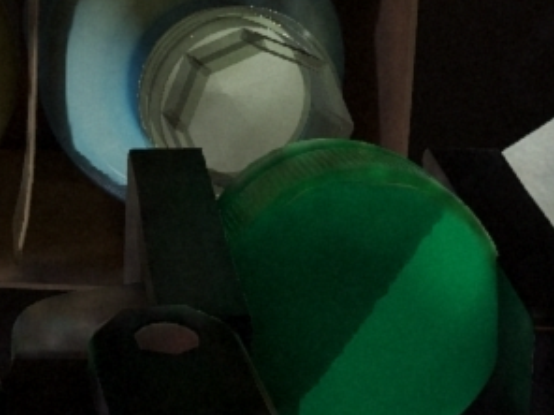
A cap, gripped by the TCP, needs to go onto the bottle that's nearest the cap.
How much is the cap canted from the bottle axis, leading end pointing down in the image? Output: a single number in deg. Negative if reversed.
1
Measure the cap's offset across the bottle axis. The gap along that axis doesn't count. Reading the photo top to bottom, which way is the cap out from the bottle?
Toward the bottom
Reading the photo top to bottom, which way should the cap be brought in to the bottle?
Toward the top
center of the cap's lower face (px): (325, 266)
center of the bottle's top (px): (264, 127)
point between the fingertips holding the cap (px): (306, 236)
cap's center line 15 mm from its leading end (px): (358, 303)
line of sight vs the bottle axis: 13°
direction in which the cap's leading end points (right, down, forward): [-0.02, -0.05, 1.00]
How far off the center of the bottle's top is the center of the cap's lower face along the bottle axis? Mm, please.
Can't tell exactly when looking along the axis: probably 26 to 47 mm. A side view would help.
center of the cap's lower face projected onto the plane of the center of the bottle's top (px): (267, 201)
